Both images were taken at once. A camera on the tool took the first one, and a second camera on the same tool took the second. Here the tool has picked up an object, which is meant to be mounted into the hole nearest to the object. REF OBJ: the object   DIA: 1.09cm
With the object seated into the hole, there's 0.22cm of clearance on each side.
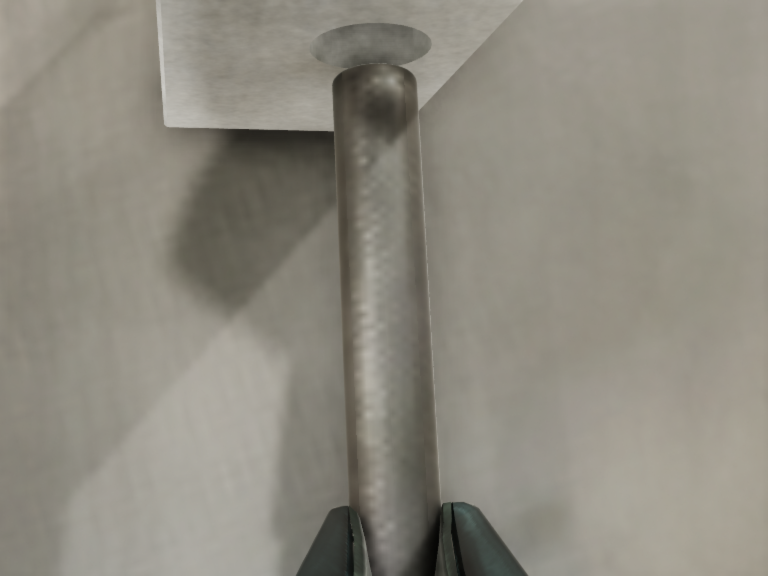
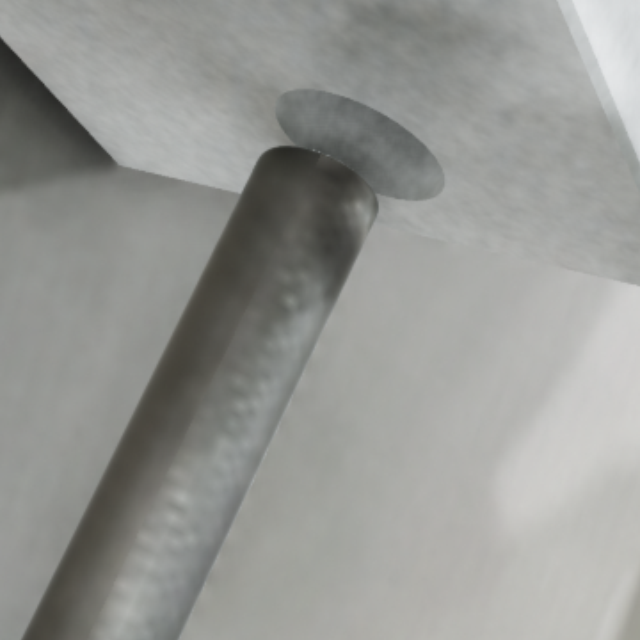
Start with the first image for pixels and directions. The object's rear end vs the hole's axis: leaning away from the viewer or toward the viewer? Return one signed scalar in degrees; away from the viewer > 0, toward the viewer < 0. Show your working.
Leading end at (374, 78)
50 mm back along its center line: (393, 477)
If it were straight, that would be at (391, 473)
The difference has a component of 5.0 px toward the viewer
At about 1.24 px/mm, that's 5.0 / 1.24 = 4.0 mm
Its rear end leans asin(4.0 / 50) = 5° that way, so its leading end points away from the viewer
So: -5

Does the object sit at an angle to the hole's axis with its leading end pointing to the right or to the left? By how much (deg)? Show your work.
Leading end at (374, 78)
50 mm back along its center line: (393, 477)
If it were straight, that would be at (391, 473)
The difference has a component of 1.7 px to the right
At about 8.26 px/mm, that's 1.7 / 8.26 = 0.2 mm
Its rear end leans asin(0.2 / 50) = 0° that way
So: 0°

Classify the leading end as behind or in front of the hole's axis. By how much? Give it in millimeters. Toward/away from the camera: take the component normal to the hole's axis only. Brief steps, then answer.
The first image: leading end at (374, 78), hole at (370, 47)
The second image: leading end at (321, 179), hole at (358, 147)
Let g be the gap along the axis, d the offset away from the first image's camera, and s the offset to the right in the first image
s ≈ 0.3 mm
In the first image it looks 3.8 mm out along the axis: 0.93 g + 0.36 d = 3.8
In the second image it looks -1.4 mm across the axis (right is positive): -0.61 d + 0.79 s = -1.4
Solving: g = 3.0 mm, d = 2.7 mm
So: 2.7 mm behind
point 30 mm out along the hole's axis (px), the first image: (381, 285)
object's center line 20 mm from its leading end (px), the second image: (220, 389)
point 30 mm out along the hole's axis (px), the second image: (183, 466)
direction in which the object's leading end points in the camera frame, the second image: [0.43, -0.88, 0.22]
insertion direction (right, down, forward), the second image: [0.48, -0.86, 0.16]
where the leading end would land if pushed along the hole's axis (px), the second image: (338, 148)
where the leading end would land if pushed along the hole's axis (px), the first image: (373, 55)
